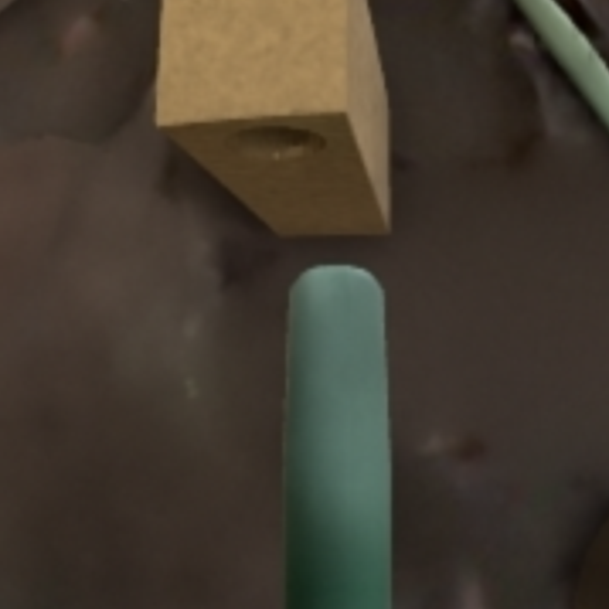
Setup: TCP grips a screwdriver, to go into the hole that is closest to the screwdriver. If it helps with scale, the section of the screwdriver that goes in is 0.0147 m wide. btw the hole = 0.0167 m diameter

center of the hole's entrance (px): [274, 143]
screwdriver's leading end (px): [336, 269]
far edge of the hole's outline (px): [276, 158]
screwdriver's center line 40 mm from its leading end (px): [335, 534]
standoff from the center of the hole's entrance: 22.0 mm
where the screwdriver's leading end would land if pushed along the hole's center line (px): [336, 133]
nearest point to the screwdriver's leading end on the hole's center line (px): [273, 274]

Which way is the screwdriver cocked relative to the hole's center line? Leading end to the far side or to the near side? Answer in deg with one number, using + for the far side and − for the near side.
8

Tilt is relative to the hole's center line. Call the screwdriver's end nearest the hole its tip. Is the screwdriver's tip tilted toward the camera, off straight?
No.

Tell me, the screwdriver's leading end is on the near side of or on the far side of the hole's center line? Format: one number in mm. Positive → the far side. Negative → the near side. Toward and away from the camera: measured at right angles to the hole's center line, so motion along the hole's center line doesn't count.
-5.2

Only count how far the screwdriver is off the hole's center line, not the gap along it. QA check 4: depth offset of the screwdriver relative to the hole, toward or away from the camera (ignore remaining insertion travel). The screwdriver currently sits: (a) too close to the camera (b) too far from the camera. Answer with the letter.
a
